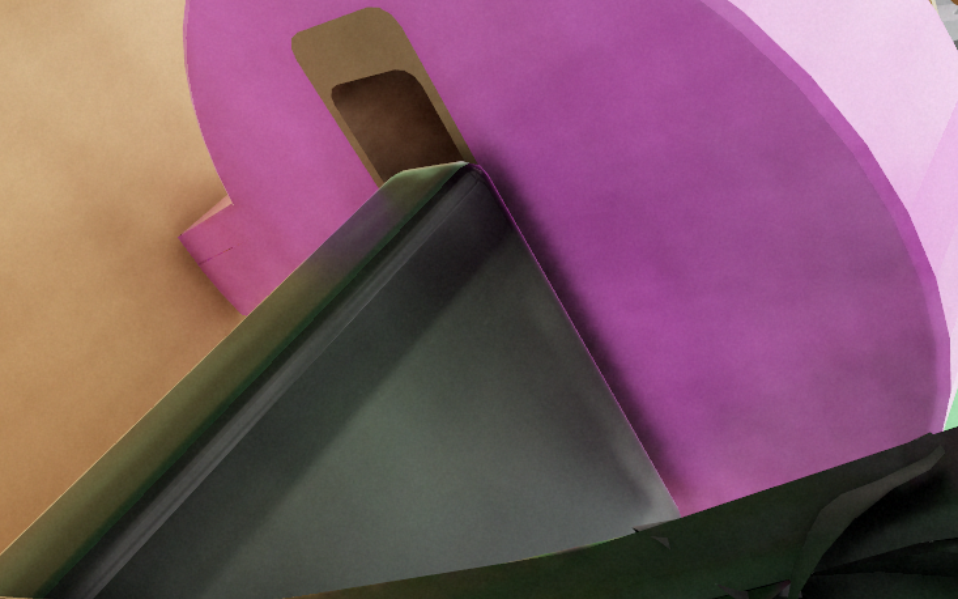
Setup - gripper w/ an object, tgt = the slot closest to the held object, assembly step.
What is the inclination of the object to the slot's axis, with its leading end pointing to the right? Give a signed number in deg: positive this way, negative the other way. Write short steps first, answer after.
Leading end at (559, 358)
30 mm back along its center line: (455, 505)
If it were straight, that would be at (456, 507)
The difference has a component of 1.7 px to the left
At about 7.05 px/mm, that's 1.7 / 7.05 = 0.2 mm
Its back end leans asin(0.2 / 30) = 0° that way
Final answer: 0

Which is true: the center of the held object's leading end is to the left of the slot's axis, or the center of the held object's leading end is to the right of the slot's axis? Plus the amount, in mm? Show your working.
Leading end at (559, 358), slot at (493, 291)
Gap along the axis ≈ 3.2 mm
Pushed straight in, it lands at (569, 344)
Its miss has a component of 92.1 px to the right
Scale that way ≈ 6.05 px/mm
Offset = 92.1 / 6.05 = 15.2 mm
Final answer: 15.2 mm right

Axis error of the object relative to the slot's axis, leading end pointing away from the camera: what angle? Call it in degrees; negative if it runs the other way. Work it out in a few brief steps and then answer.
If it were straight, the object would be seen about 60° from end-on
It's seen about 59° from end-on
Its back end leans 60 - 59 = 1° nearer to the camera, so its leading end points further from the camera
Final answer: 1

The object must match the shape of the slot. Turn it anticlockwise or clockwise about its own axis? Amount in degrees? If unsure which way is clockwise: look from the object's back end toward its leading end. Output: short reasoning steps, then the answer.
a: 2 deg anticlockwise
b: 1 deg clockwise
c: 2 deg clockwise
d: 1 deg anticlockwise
Across its leading end, its midline runs from (441, 160) to (648, 507)
Matched to the slot, that would run from (447, 159) to (642, 505)
So it's rolled about 2° anticlockwise
Final answer: c
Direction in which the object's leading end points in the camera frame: [0.55, -0.66, 0.52]
